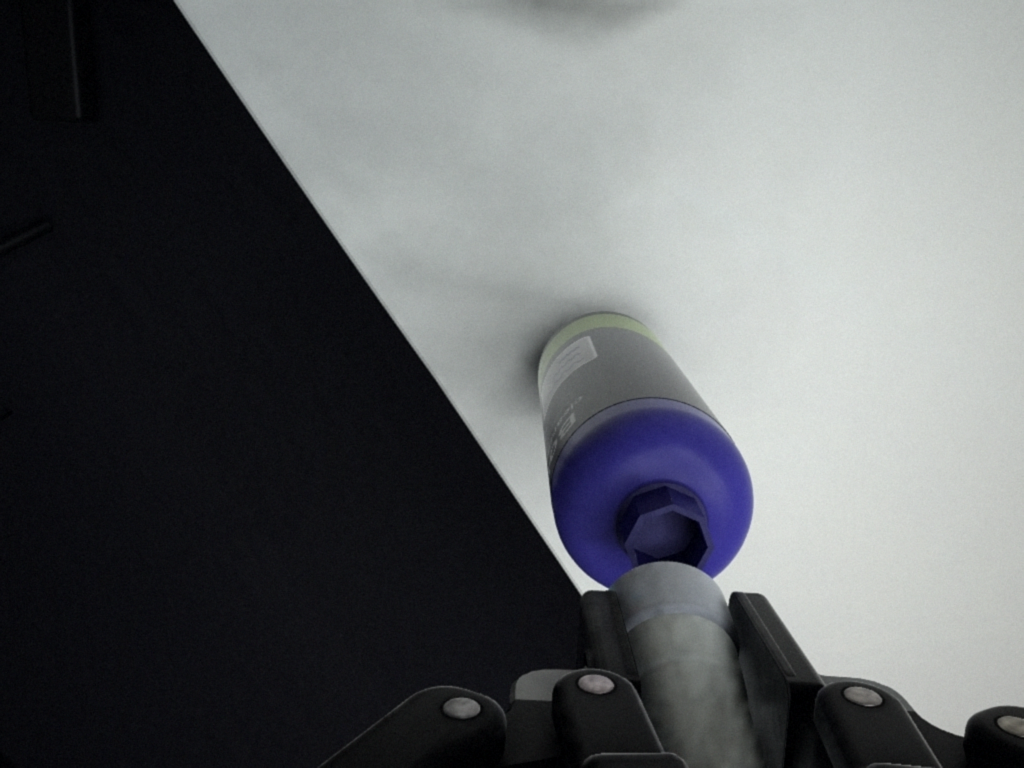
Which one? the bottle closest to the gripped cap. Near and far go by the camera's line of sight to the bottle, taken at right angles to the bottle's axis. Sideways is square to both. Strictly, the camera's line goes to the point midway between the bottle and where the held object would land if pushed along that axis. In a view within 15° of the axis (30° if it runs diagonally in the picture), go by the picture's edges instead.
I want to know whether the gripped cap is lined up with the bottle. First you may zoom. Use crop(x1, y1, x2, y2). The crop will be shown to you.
crop(400, 308, 860, 768)
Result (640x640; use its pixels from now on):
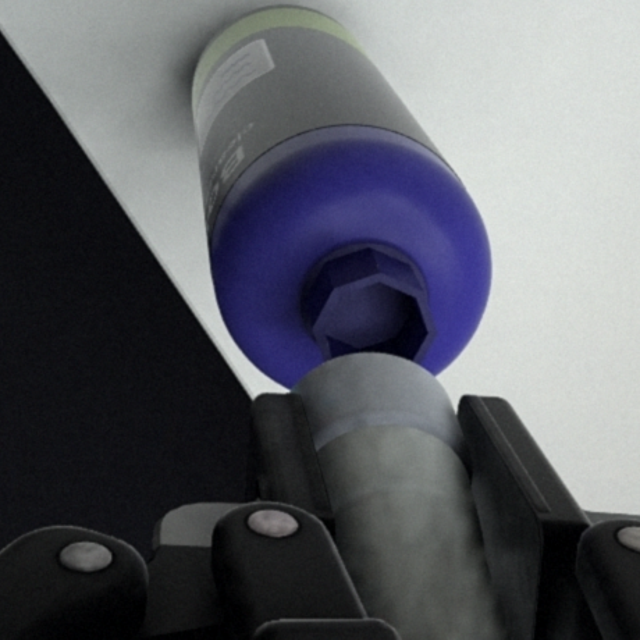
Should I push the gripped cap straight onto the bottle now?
Not yet. Swing the gripped cap's tail end 3° right and 5° to the near side, pivoting on its leading end. Shift the gripped cap 6.2 mm right and 1.3 mm to the near side. Then slide it straight on.
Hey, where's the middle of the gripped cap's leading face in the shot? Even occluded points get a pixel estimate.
(364, 427)
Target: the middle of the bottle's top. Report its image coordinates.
(374, 330)
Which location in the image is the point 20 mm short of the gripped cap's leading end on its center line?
(388, 523)
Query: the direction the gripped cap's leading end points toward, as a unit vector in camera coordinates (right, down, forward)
[0.01, -0.36, 0.93]
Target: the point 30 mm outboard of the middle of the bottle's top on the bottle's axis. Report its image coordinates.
(413, 428)
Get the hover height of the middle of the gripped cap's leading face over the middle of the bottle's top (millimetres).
23.9 mm
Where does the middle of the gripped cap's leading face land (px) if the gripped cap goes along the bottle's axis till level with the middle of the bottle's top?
(340, 349)
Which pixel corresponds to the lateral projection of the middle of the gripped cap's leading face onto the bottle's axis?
(404, 405)
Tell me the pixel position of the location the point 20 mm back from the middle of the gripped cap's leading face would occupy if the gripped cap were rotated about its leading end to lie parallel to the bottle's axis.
(390, 509)
